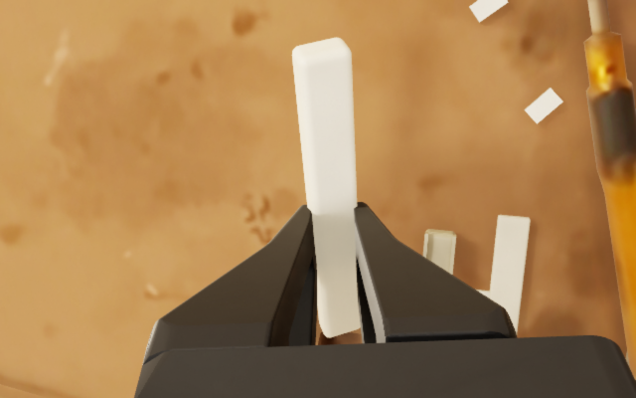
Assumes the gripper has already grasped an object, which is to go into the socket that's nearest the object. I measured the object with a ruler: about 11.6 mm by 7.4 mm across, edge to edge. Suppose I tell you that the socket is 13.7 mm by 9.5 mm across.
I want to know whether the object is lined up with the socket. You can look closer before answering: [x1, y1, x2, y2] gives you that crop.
[220, 150, 450, 380]
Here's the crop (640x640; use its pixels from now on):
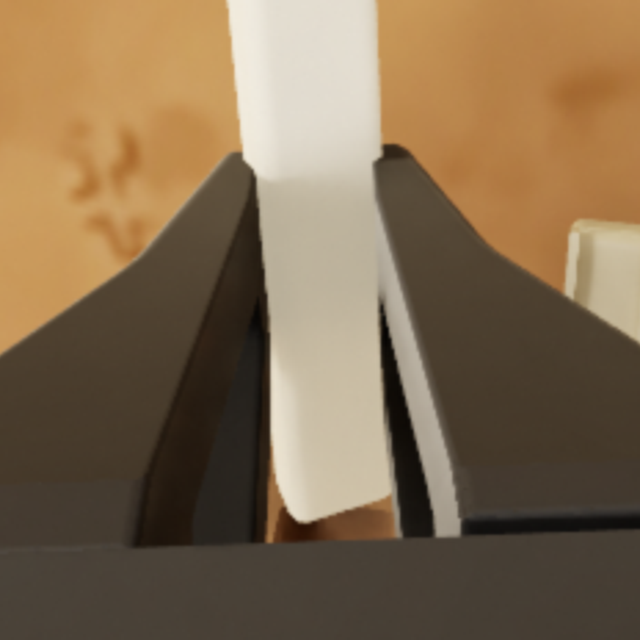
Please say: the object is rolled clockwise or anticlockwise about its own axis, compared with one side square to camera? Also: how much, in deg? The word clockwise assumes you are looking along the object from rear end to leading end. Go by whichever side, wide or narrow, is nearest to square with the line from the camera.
16° anticlockwise
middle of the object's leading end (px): (335, 490)
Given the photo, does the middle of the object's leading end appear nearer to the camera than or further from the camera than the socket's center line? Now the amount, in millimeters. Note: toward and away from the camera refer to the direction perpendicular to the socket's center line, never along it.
3.4 mm nearer
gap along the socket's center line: 13.2 mm
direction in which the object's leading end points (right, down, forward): [0.07, 0.75, 0.66]
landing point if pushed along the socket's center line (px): (338, 564)
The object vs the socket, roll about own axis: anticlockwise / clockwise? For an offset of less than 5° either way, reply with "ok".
anticlockwise
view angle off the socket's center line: 36°
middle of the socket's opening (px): (335, 539)
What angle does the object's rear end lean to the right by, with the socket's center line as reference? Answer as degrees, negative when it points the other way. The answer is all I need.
-1
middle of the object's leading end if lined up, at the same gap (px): (332, 465)
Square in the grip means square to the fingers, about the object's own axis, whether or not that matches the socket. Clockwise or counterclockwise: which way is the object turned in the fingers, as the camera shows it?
counterclockwise
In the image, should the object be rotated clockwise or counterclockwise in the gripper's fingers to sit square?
clockwise
